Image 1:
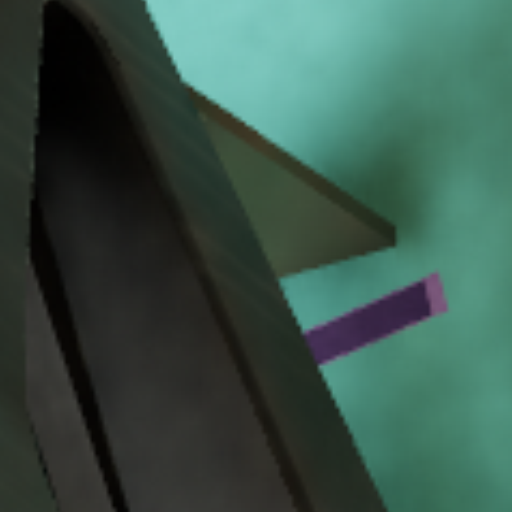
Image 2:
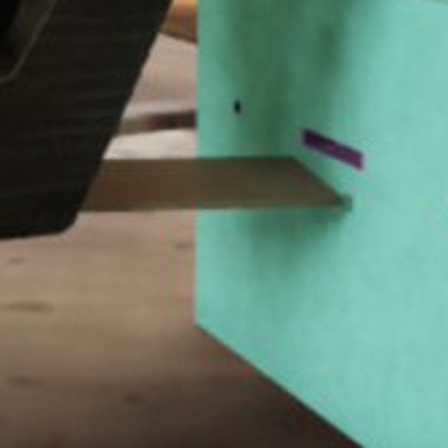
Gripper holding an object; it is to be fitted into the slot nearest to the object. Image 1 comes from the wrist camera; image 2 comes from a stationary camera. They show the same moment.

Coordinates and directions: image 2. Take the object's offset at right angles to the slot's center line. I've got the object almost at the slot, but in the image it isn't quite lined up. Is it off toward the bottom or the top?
bottom
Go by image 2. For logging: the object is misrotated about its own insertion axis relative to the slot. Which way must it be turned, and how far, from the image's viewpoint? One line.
counterclockwise 10 degrees
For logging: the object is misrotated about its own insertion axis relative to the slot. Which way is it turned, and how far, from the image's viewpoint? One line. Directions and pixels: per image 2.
clockwise 10 degrees
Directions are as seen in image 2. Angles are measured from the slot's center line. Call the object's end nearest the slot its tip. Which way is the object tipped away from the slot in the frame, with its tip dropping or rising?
dropping
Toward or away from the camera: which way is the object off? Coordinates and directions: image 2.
Away from the camera
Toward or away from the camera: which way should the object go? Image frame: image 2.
Toward the camera
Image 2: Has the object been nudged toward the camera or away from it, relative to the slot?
Away from it
